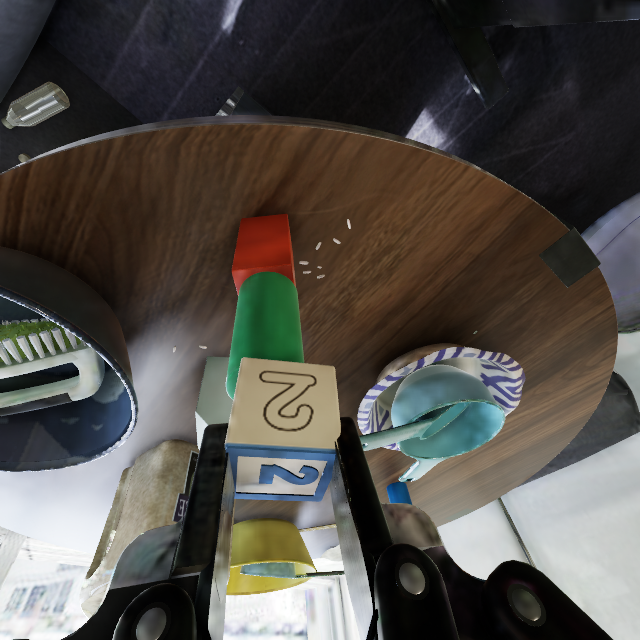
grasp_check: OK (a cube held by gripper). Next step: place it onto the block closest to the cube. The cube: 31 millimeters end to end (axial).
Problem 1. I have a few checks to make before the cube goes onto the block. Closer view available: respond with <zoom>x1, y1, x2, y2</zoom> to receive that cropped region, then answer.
<zoom>210, 340, 390, 520</zoom>
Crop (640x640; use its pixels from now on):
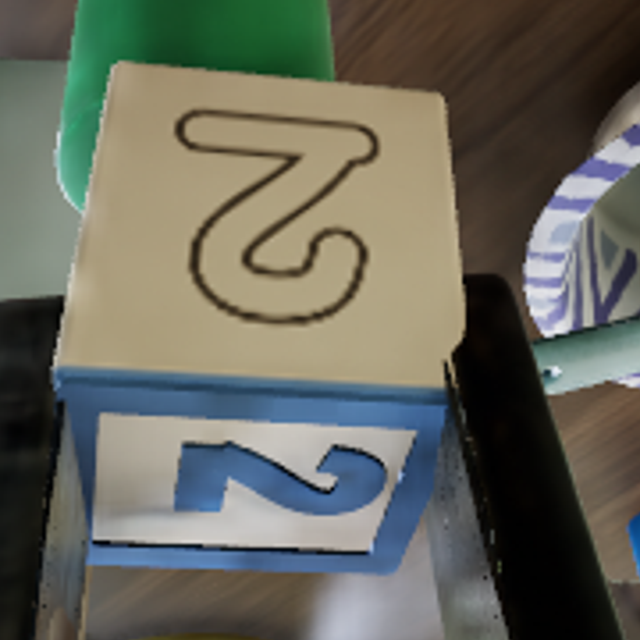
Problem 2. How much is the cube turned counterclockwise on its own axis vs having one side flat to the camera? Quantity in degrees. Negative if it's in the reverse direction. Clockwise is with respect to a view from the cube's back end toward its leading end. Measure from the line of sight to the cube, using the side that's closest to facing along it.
-5
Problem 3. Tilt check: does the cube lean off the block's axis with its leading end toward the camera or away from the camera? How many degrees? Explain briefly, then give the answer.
Leading end at (263, 176)
30 mm back along its center line: (247, 478)
If it were straight, that would be at (272, 477)
The difference has a component of 0.1 px away from the camera
At about 5.87 px/mm, that's 0.1 / 5.87 = 0.0 mm
Its back end leans asin(0.0 / 30) = 0° that way
So: 0 degrees
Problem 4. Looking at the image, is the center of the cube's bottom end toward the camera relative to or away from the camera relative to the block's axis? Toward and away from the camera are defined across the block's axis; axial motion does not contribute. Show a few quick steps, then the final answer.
Leading end at (263, 176), block at (201, 176)
Gap along the axis ≈ 2.4 mm
Pushed straight on, it lands at (262, 158)
Its miss has a component of 16.3 px toward the camera
Scale that way ≈ 6.29 px/mm
Offset = 16.3 / 6.29 = 2.6 mm
So: Toward
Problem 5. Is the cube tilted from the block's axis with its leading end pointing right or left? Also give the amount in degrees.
4 degrees right
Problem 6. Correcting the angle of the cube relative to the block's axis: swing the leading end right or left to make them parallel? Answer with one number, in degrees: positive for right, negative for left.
-4
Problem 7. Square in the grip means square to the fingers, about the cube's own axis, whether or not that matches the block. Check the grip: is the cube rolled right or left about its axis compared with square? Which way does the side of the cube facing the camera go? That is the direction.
Right
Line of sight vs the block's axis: 52 degrees
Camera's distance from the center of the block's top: 12.4 cm
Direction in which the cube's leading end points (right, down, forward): [-0.04, -0.64, 0.77]
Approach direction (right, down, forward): [-0.11, -0.64, 0.76]
